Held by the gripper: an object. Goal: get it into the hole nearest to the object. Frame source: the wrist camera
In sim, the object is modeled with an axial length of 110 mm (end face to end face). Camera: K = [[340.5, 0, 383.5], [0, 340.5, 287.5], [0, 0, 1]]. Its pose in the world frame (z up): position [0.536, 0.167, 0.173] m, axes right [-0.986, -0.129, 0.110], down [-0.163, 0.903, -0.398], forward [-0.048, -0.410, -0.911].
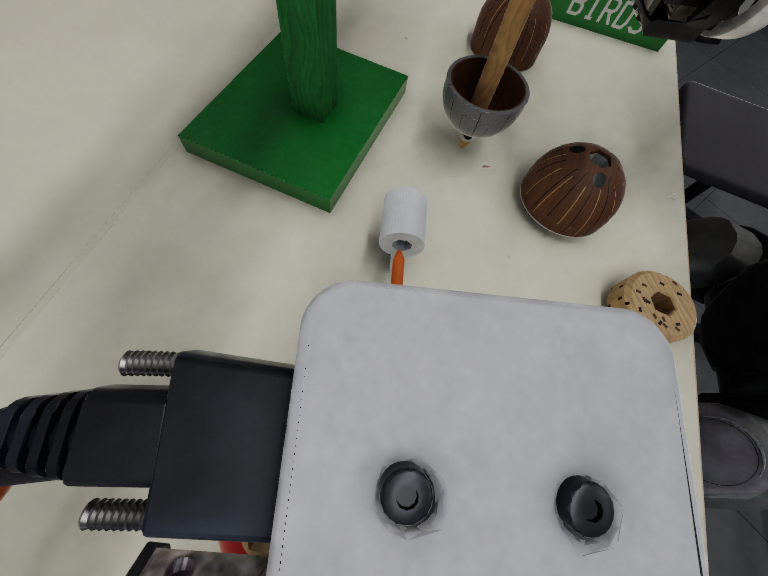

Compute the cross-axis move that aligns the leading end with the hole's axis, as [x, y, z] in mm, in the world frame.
[-1.9, -0.1, -6.7]

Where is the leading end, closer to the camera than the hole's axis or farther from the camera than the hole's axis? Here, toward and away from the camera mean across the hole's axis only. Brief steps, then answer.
Leading end at (399, 251), hole at (401, 245)
Gap along the axis ≈ 8.0 mm
Pushed straight in, it lands at (400, 239)
Its miss has a component of 6.3 px closer to the camera
Scale that way ≈ 0.91 px/mm
Offset = 6.3 / 0.91 = 6.9 mm
Answer: closer

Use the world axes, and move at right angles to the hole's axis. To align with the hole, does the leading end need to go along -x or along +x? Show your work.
Move right ≈ 1.2 mm, along [-0.99, -0.04, 0.11]
Move farther from the camera ≈ 6.9 mm, along [-0.11, 0.00, -0.99]
x: 1.2 × -0.99 + 6.9 × -0.11 = -1.9 mm
Answer: -x

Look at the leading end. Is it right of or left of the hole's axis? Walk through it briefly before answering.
Leading end at (399, 251), hole at (401, 245)
Gap along the axis ≈ 8.0 mm
Pushed straight in, it lands at (400, 239)
Its miss has a component of 2.0 px left
Scale that way ≈ 1.71 px/mm
Offset = 2.0 / 1.71 = 1.2 mm
Answer: left

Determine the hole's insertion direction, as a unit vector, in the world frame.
[0.04, -1.00, 0.00]

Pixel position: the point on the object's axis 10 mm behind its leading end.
(398, 266)

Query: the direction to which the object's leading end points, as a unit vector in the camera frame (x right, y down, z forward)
[0.09, -0.91, 0.40]

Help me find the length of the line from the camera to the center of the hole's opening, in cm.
20.4 cm
